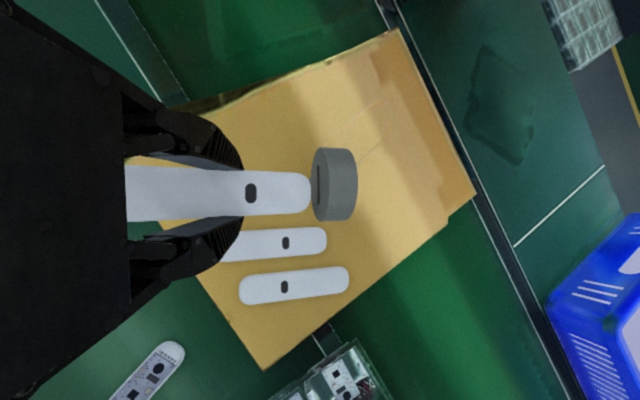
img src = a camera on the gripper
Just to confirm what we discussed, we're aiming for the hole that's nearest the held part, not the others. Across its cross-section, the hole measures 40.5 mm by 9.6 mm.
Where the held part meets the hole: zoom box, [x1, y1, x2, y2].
[160, 110, 370, 320]
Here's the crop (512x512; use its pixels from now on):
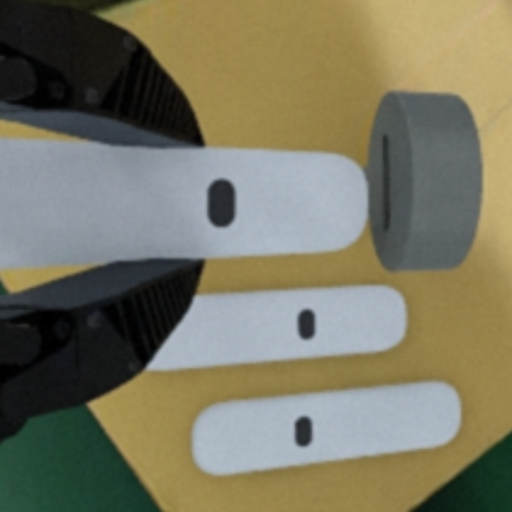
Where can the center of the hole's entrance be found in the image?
(386, 182)
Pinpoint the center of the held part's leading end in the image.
(367, 202)
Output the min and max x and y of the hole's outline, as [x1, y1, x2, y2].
[382, 134, 389, 230]
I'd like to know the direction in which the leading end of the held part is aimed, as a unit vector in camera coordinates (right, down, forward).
[0.86, -0.02, 0.51]
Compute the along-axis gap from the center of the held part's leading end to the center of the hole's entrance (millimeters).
8.8
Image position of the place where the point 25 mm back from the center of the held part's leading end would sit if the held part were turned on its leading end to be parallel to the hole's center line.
(306, 202)
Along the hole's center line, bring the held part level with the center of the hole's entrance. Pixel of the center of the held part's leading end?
(388, 202)
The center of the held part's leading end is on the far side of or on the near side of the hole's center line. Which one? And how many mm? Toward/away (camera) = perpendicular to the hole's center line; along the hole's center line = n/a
Unclear from this view: probably between 13.0 mm to the near side and 4.0 mm to the far side. A closer look or another angle would help.
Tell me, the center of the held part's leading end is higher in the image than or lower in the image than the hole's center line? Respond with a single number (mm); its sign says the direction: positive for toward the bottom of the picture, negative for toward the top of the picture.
+8.2
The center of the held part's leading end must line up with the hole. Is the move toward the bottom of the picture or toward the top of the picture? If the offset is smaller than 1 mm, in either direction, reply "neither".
up
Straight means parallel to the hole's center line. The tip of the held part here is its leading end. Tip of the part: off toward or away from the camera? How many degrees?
Away, 15.3°
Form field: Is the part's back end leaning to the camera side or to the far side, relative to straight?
The back end leans 15.3° to the camera side.
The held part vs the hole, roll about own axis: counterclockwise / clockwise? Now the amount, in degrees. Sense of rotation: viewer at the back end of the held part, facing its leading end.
5.5° clockwise
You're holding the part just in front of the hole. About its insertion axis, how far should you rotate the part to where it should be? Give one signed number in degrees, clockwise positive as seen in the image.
-5.5°
